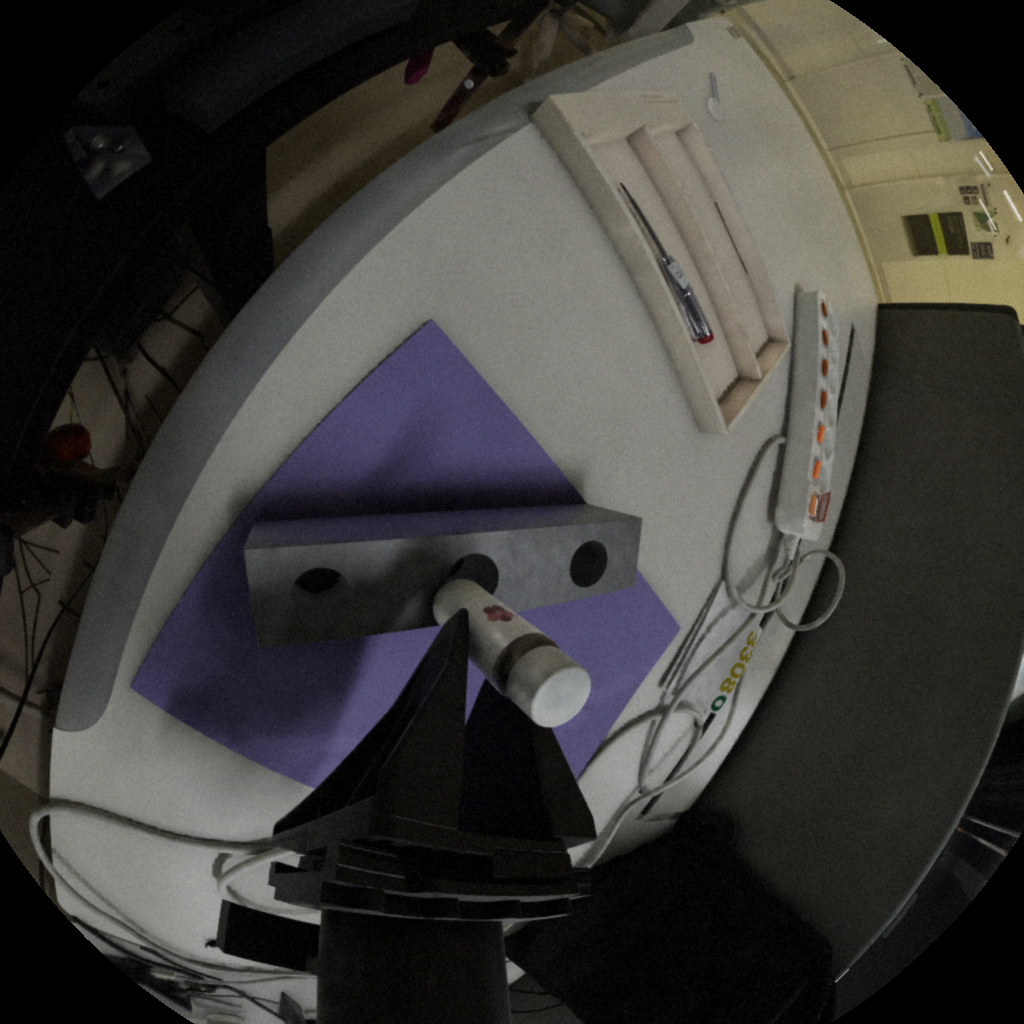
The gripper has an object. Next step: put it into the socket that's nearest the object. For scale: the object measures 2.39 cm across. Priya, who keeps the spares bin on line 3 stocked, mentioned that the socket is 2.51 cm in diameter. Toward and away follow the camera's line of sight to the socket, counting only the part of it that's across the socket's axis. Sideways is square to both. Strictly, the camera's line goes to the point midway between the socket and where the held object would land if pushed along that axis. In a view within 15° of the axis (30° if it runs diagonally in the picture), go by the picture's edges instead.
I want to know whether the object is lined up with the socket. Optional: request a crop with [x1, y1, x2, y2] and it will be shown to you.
[360, 470, 610, 720]
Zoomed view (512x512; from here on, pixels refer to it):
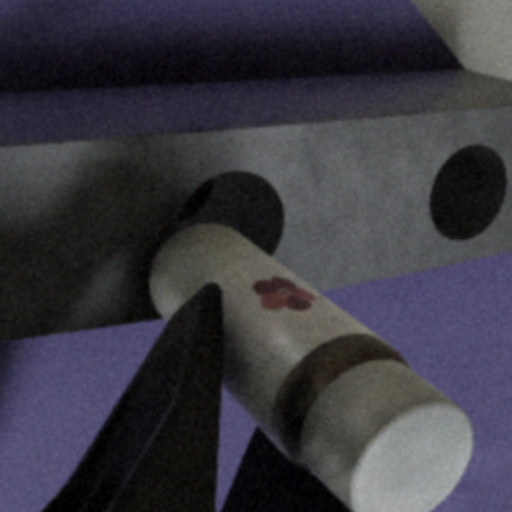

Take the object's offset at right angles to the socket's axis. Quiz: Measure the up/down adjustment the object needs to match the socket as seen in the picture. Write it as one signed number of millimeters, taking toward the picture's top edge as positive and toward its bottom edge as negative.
+11.8 mm

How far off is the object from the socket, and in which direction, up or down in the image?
11.8 mm down

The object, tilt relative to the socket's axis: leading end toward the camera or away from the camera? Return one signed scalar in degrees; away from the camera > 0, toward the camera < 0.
0.3

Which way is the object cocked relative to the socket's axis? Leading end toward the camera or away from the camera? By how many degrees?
0.3 degrees away

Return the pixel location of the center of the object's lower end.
(199, 273)

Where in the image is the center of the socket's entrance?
(231, 228)

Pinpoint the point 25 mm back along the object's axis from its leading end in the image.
(250, 320)

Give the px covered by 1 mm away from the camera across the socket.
4.1

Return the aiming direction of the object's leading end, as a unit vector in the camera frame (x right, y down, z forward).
[-0.49, -0.17, 0.86]

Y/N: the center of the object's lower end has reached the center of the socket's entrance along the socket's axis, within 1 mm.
yes

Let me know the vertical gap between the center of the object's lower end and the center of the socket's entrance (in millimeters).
0.7

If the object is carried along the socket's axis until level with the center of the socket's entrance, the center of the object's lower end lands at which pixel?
(197, 272)
